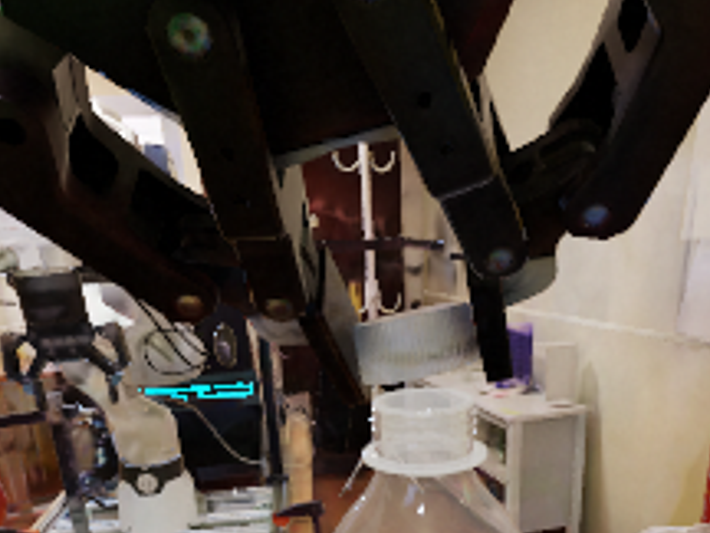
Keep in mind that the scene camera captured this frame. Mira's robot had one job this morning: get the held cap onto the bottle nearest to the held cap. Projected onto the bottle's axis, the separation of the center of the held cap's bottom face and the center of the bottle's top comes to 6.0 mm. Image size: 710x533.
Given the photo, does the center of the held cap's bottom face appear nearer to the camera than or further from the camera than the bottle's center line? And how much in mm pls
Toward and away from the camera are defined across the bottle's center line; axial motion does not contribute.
Unclear from this view: somewhere between 2.0 mm further and 17.0 mm further. A closer look or another angle would help.
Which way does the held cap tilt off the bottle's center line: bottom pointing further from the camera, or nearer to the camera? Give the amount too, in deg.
3.1° nearer
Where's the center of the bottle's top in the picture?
[423, 398]
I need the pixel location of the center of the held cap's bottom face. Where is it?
[420, 370]
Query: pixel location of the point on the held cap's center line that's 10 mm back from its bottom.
[413, 331]
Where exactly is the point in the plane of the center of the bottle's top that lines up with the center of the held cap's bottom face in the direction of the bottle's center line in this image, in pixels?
[421, 393]
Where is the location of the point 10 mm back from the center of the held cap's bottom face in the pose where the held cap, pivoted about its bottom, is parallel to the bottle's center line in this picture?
[420, 330]
